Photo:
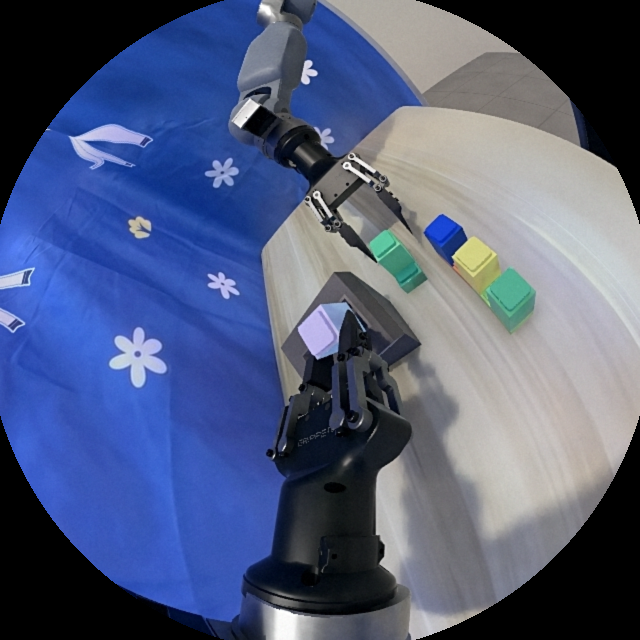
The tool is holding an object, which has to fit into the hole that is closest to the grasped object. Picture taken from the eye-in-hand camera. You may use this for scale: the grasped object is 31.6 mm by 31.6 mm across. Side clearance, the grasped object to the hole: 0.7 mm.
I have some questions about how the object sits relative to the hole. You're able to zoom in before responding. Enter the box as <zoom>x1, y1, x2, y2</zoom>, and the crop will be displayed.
<zoom>300, 280, 410, 390</zoom>
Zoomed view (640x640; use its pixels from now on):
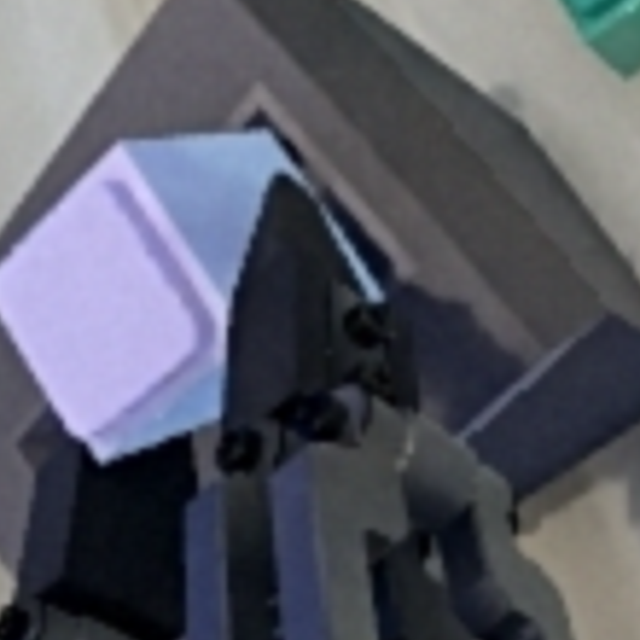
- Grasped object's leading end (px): [257, 271]
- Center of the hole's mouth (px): [265, 252]
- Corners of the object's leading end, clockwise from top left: [142, 248], [269, 129], [386, 297], [245, 408]
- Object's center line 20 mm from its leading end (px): [185, 289]
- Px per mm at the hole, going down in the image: 6.3
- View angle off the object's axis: 32.3°
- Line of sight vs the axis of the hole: 35.7°
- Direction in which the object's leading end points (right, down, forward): [0.61, -0.10, 0.79]
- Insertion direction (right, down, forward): [0.64, -0.17, 0.75]
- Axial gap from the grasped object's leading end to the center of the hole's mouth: 4 mm
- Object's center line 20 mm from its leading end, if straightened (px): [180, 299]
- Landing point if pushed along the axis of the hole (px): [270, 267]

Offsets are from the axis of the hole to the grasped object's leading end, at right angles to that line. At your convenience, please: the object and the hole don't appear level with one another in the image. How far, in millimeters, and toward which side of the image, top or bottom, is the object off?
Toward the bottom, 2 mm

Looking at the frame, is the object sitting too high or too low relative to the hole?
Too low

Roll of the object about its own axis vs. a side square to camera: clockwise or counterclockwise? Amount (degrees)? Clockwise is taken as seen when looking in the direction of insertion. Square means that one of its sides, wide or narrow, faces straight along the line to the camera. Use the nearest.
23.5° counterclockwise

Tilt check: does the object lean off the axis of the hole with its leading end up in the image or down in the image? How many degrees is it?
3.2° down

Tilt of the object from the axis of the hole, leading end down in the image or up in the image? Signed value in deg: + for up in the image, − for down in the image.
-3.2

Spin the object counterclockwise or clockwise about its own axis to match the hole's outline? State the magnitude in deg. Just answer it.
5.1° counterclockwise

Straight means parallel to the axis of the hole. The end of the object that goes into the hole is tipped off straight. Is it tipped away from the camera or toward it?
away

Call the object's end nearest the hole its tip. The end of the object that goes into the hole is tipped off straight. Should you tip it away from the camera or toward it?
toward
